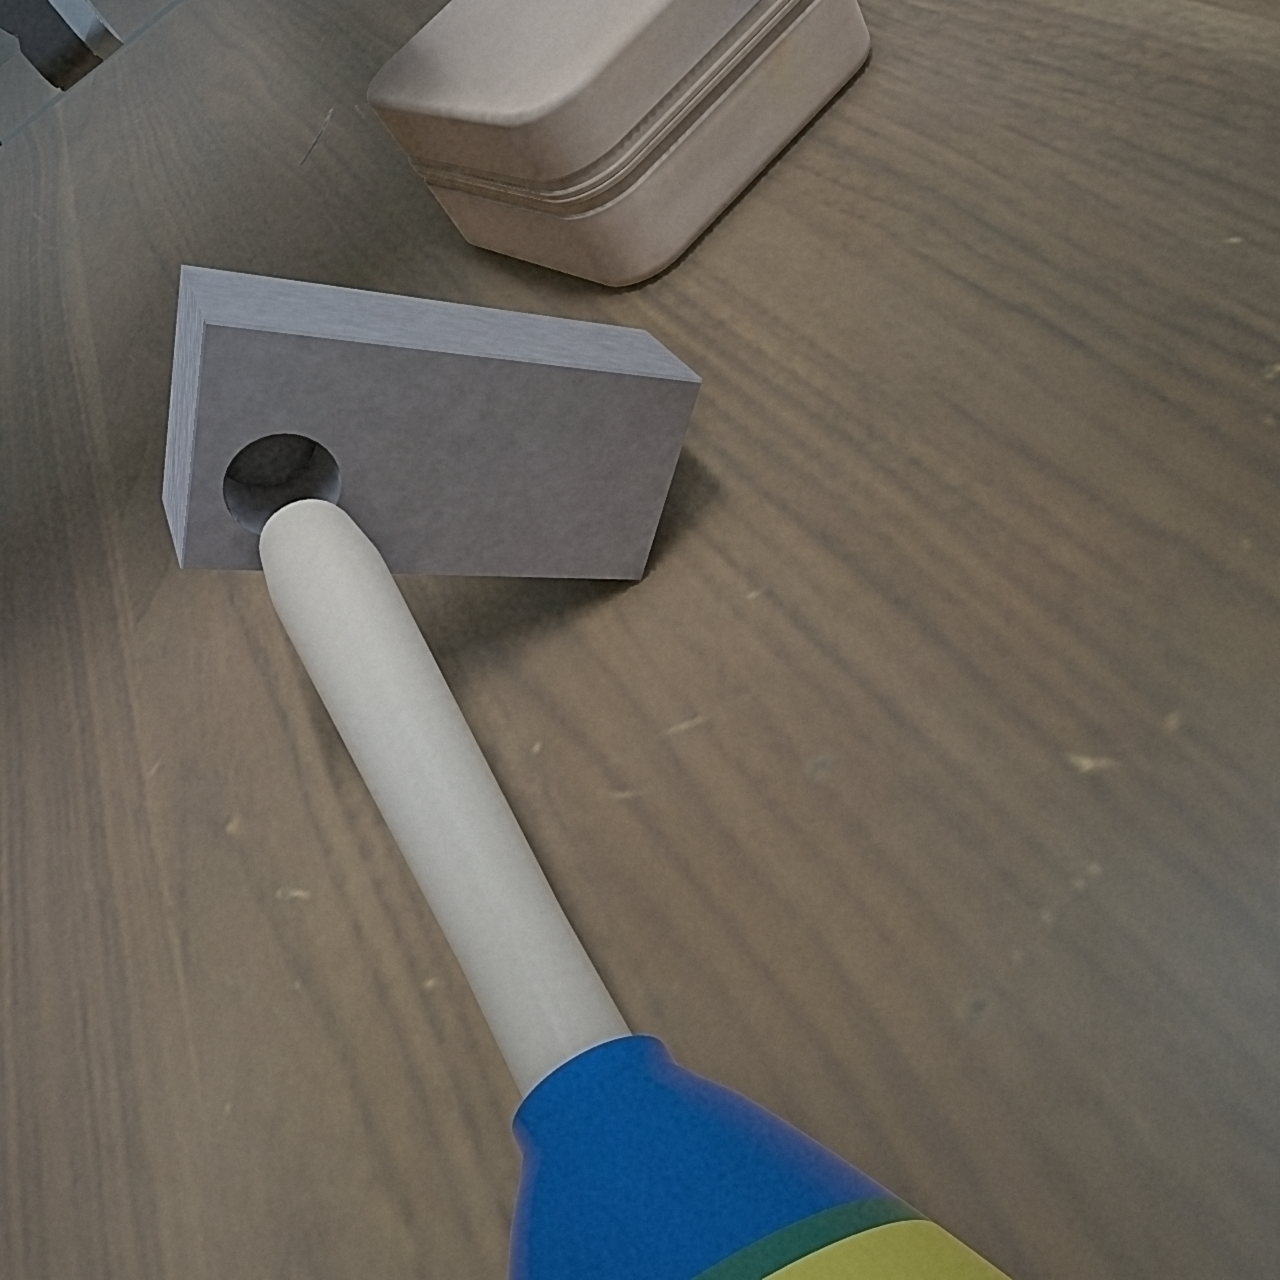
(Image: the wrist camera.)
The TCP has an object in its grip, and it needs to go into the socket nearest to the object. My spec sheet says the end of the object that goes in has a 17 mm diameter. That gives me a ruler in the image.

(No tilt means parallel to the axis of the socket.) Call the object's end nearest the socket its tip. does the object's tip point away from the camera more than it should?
no
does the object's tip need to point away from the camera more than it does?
yes
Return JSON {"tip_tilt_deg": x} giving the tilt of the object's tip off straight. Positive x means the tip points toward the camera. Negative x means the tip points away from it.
{"tip_tilt_deg": 5}
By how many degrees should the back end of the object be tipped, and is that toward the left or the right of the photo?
2°, toward the left.
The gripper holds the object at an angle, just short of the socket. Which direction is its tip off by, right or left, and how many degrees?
Left, 2 degrees
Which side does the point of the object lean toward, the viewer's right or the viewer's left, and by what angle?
The viewer's left, 2°
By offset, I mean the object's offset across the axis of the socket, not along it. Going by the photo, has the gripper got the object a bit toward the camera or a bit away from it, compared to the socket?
A bit away from the camera, 3.8 mm.
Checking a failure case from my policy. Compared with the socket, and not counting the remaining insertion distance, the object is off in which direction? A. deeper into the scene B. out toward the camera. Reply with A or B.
A
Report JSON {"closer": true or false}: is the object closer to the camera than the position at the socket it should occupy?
{"closer": false}
